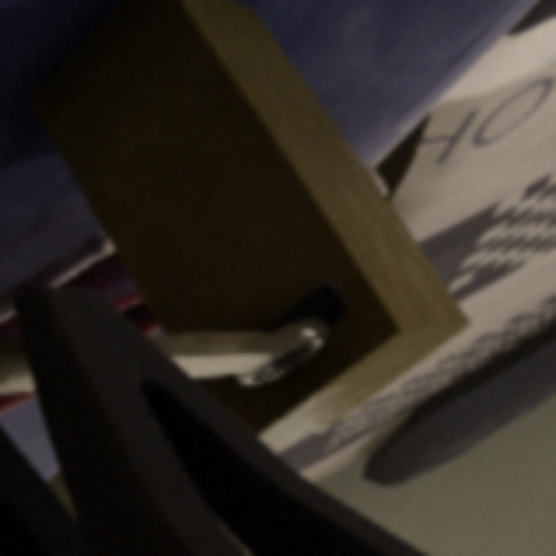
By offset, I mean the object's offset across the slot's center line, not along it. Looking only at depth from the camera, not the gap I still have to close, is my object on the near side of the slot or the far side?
It's on the near side.

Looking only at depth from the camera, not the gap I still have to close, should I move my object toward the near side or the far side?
Toward the far side.

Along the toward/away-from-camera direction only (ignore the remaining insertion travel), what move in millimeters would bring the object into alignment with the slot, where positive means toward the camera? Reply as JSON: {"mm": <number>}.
{"mm": -1.7}

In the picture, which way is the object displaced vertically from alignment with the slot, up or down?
Down

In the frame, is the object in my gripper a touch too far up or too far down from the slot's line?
down

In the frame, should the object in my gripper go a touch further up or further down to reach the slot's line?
up
